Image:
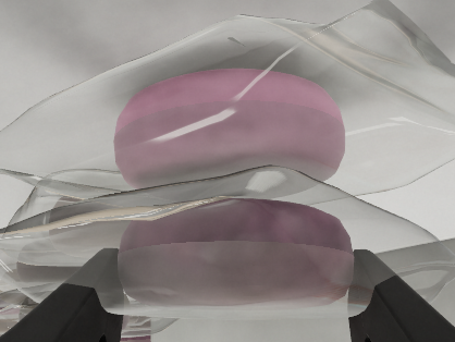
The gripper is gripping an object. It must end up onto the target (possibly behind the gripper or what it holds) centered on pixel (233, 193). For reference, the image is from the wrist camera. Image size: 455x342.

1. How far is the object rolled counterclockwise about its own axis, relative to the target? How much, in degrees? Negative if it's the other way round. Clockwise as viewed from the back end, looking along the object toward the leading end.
-2
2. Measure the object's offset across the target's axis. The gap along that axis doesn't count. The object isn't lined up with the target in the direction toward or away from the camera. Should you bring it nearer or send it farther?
Nearer
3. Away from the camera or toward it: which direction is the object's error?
Away from the camera.
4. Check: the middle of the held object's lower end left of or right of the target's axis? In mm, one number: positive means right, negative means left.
0.6
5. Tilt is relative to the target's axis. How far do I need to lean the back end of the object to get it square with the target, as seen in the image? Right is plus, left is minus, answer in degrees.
3°
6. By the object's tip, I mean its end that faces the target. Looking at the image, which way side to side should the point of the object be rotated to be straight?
Left
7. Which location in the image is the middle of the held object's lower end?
(237, 208)
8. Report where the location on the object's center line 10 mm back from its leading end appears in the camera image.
(237, 264)
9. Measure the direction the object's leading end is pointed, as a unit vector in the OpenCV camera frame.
[0.00, -0.92, 0.40]
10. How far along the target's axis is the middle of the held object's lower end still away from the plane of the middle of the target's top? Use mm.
1.3 mm
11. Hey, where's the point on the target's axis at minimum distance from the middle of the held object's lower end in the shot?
(233, 200)
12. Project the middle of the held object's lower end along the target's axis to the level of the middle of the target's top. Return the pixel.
(236, 201)
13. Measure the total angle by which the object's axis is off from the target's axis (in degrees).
3
